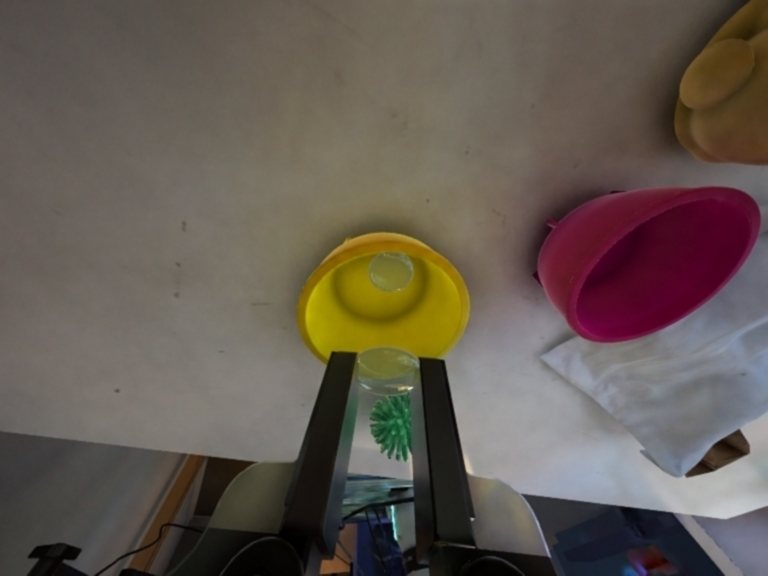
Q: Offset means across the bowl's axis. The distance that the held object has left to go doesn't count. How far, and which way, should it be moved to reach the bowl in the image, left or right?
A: 0.7 mm right
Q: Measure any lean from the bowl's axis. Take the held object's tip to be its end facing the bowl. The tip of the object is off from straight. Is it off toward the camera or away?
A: toward
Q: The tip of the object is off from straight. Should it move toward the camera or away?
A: away
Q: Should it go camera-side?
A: Yes.
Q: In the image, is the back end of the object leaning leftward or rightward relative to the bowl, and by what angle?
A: Leftward, 9°
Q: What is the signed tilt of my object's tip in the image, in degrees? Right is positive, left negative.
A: 9°
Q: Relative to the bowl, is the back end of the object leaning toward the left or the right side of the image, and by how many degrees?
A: Toward the left side, 9 degrees
